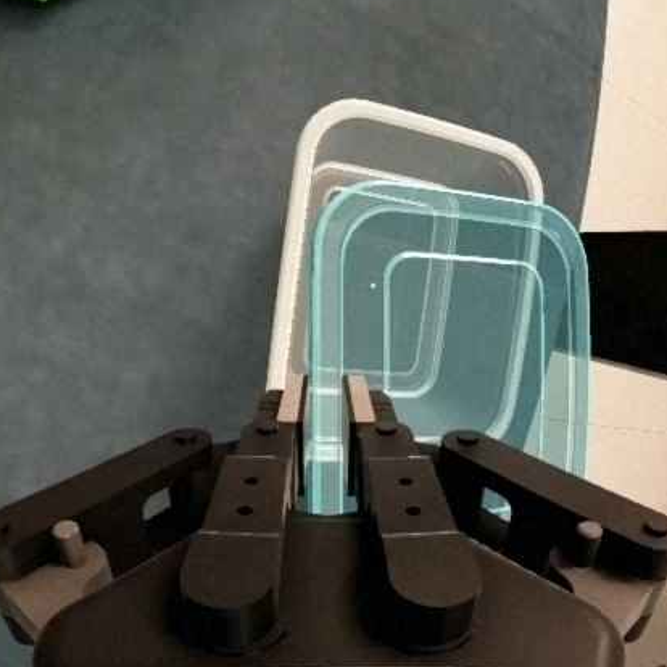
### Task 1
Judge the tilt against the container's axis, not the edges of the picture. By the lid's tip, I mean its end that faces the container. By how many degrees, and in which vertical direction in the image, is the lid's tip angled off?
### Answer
9.0° down

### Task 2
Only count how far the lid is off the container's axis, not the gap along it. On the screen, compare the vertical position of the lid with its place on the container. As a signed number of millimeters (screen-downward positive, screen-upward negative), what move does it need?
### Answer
-31.2 mm

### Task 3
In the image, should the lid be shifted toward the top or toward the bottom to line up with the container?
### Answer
Toward the top

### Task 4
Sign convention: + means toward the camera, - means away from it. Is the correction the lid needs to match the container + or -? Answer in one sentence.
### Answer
The correction is +.

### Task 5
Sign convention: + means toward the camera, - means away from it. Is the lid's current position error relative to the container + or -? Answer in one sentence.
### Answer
The error is -.

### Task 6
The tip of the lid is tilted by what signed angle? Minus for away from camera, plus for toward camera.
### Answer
-3.9°

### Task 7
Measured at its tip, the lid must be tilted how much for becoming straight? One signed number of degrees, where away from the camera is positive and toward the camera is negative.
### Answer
-3.9°

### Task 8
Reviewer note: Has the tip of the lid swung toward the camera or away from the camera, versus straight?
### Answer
The tip has swung 3.9° away from the camera.

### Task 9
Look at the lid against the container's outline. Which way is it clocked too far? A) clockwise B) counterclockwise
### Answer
B

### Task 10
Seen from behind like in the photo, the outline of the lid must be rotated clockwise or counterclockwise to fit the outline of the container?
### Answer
clockwise
